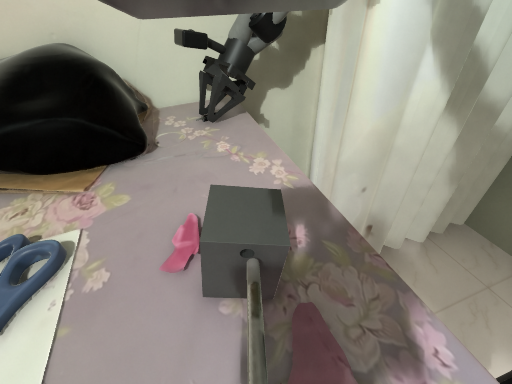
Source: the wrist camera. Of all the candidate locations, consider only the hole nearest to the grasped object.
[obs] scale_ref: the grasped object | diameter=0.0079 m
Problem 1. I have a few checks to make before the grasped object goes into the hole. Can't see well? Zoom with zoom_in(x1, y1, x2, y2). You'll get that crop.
zoom_in(200, 220, 300, 320)
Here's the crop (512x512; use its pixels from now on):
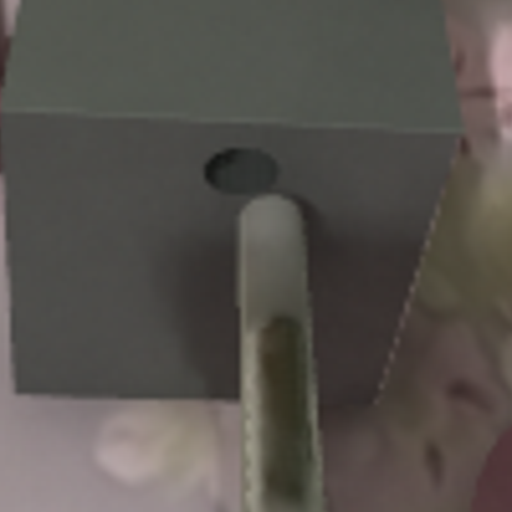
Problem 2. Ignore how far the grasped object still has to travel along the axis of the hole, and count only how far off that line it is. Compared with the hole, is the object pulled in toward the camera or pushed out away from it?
Pushed out
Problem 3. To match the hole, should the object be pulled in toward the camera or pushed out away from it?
Pulled in
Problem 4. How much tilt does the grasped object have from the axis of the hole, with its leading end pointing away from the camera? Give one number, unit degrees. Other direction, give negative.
14
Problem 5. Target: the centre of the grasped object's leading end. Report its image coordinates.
(270, 219)
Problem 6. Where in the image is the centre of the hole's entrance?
(241, 172)
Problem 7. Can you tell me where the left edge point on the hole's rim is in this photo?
(203, 172)
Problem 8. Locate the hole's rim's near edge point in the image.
(240, 148)
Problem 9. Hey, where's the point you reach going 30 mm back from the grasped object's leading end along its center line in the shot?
(279, 419)
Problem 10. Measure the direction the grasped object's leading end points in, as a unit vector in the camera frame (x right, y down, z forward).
[-0.04, -0.43, 0.90]
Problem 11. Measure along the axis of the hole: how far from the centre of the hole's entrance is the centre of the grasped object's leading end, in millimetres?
5.1 mm
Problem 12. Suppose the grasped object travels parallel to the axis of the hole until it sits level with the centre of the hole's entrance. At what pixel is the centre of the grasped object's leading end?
(270, 185)
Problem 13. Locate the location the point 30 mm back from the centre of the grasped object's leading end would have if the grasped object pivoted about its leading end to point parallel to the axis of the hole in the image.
(275, 459)
